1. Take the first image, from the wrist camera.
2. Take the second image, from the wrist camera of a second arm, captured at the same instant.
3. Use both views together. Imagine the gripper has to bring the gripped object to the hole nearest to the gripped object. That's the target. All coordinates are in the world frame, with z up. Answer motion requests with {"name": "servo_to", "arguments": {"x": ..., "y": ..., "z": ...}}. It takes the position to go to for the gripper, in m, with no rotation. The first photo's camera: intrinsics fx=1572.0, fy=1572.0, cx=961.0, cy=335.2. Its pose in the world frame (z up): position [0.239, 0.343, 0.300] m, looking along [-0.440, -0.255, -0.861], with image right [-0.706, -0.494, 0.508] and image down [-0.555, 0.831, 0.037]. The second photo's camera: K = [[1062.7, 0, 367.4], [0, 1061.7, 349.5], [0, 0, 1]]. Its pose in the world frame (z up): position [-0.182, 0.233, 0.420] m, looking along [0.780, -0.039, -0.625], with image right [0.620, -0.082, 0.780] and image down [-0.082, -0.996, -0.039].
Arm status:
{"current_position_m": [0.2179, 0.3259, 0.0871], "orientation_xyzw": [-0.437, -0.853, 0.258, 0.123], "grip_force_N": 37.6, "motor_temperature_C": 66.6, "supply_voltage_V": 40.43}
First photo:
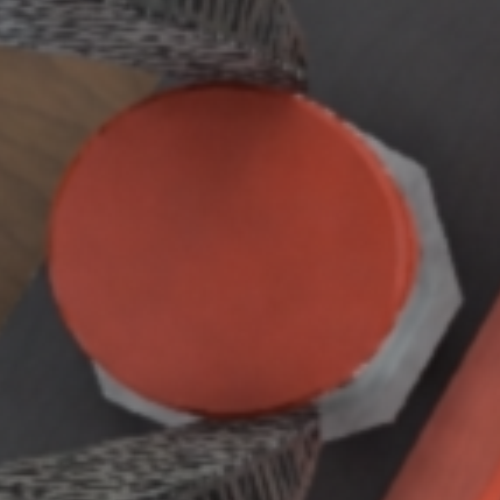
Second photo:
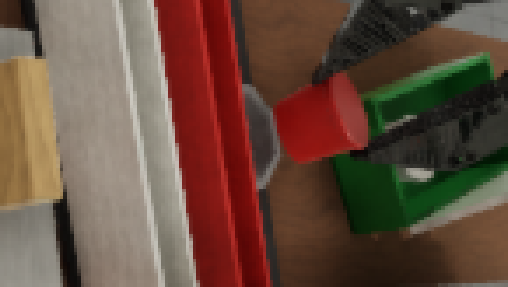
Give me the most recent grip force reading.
37.6 N
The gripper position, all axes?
[0.2179, 0.3259, 0.0871]
